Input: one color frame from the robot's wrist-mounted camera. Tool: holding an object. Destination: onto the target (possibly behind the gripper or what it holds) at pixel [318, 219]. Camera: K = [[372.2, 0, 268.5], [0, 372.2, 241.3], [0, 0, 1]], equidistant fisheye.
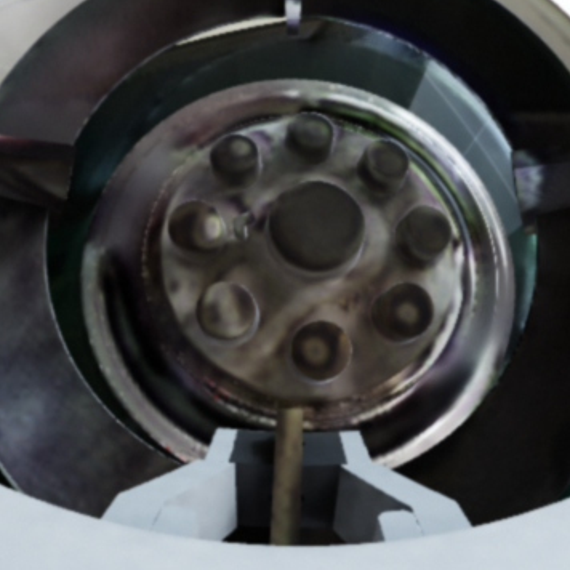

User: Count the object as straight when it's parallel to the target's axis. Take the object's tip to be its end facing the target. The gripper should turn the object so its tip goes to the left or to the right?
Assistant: So the tip goes to the left.

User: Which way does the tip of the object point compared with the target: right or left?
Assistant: Right

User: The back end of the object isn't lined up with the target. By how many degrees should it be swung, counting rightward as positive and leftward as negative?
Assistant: +1.9°

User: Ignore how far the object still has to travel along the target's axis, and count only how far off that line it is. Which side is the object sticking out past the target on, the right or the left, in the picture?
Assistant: left

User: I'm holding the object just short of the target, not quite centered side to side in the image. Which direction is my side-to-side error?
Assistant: Leftward.

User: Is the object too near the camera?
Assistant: Yes

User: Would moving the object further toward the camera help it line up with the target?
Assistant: No

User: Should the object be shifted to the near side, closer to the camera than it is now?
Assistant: No

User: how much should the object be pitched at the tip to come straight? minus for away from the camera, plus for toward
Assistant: +7.5°

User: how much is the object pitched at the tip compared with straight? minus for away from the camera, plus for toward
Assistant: -7.5°

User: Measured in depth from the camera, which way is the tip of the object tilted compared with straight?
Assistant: Away from the camera
